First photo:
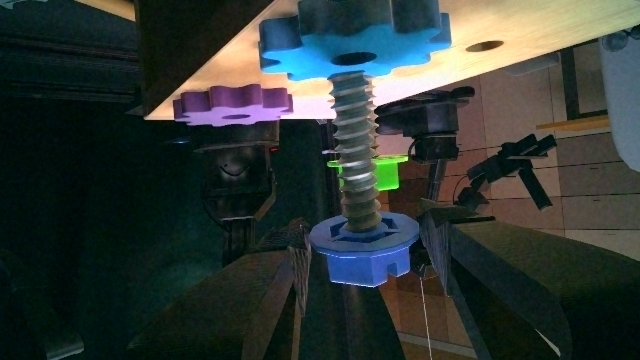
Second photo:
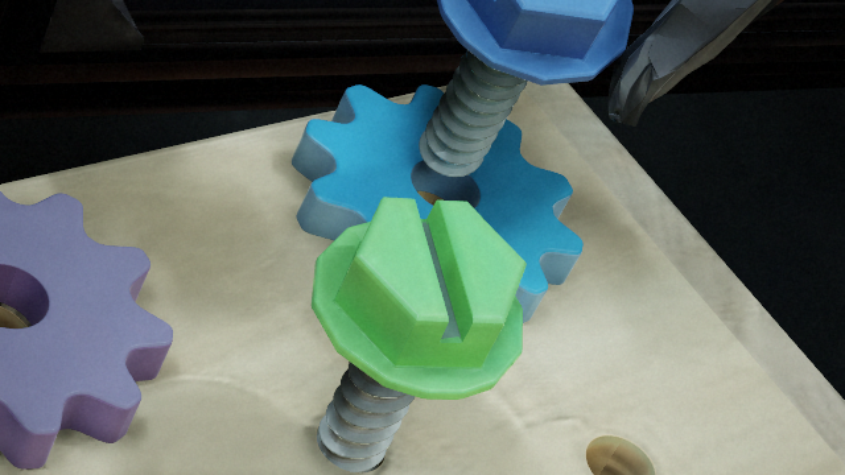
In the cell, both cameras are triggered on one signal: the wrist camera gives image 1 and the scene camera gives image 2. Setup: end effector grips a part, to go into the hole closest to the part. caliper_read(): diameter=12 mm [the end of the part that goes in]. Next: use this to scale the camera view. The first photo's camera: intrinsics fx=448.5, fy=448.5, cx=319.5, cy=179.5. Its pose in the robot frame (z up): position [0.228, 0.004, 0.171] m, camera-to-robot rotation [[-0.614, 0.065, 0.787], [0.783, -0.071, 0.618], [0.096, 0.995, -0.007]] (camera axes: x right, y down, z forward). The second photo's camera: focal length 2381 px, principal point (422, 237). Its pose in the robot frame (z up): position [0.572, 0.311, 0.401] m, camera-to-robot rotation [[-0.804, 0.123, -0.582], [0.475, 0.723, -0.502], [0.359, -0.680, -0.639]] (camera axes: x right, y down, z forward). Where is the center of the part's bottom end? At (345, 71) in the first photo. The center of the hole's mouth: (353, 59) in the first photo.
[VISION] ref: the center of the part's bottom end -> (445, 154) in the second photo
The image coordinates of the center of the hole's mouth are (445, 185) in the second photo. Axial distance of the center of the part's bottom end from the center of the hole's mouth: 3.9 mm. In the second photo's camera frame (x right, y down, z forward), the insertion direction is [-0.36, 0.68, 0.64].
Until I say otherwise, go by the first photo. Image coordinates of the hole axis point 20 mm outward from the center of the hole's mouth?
(360, 129)
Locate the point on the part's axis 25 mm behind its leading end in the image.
(354, 159)
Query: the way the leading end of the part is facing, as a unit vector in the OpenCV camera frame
[-0.12, -0.96, -0.24]
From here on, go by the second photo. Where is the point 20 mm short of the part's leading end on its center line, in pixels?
(479, 91)
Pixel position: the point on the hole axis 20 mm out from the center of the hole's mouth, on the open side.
(488, 105)
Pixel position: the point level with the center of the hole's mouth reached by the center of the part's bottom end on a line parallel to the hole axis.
(437, 169)
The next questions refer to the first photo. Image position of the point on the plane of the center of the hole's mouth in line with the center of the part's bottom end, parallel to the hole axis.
(344, 57)
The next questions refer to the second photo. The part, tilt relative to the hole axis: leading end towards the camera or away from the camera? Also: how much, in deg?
14.3° away
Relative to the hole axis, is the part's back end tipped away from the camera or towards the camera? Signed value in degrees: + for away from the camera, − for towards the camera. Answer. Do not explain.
-14.3
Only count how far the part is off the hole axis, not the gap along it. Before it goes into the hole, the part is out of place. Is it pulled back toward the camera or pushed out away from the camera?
Pushed out
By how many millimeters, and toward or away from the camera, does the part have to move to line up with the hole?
3 mm toward the camera.
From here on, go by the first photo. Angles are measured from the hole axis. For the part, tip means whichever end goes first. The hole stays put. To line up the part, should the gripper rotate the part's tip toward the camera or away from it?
Rotate the tip 14.3° away from the camera.
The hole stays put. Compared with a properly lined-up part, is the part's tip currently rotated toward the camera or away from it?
The tip is rotated 14.3° toward the camera.
